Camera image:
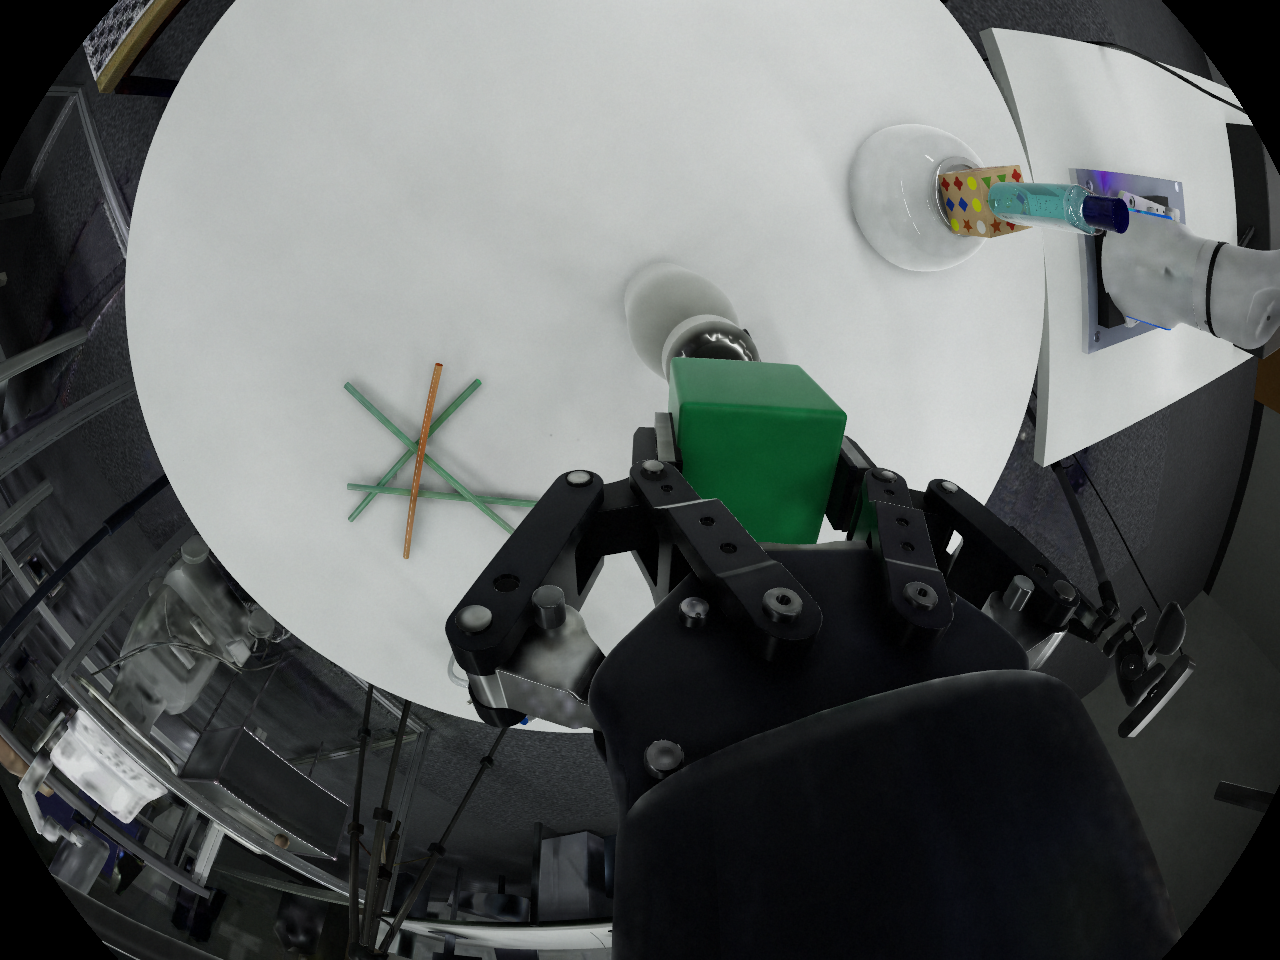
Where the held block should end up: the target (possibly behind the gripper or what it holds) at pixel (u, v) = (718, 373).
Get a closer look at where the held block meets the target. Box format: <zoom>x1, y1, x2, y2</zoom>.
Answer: <zoom>640, 280, 900, 540</zoom>
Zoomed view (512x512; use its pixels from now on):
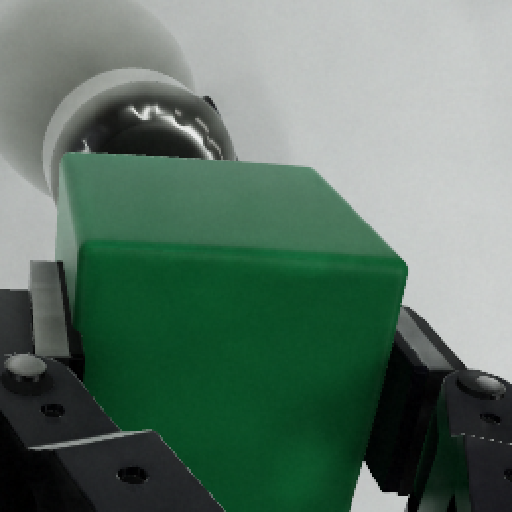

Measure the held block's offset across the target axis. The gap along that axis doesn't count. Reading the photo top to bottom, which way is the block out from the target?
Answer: Toward the bottom

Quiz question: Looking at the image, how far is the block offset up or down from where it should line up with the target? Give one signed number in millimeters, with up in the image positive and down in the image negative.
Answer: -12 mm

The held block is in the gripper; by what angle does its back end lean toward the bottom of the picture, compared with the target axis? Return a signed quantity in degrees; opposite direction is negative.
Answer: 2

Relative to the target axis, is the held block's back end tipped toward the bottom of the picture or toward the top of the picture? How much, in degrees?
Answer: down, 2 degrees

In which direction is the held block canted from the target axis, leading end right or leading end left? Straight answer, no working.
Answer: right

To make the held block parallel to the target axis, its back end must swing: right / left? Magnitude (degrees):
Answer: right, 3 degrees
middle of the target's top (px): (153, 184)
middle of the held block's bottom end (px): (178, 278)
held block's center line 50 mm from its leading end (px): (230, 408)
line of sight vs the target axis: 20 degrees
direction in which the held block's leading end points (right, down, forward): [0.01, -0.50, 0.87]
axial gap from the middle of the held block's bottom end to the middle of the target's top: 26 mm
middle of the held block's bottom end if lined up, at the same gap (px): (180, 222)
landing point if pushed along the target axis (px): (152, 235)
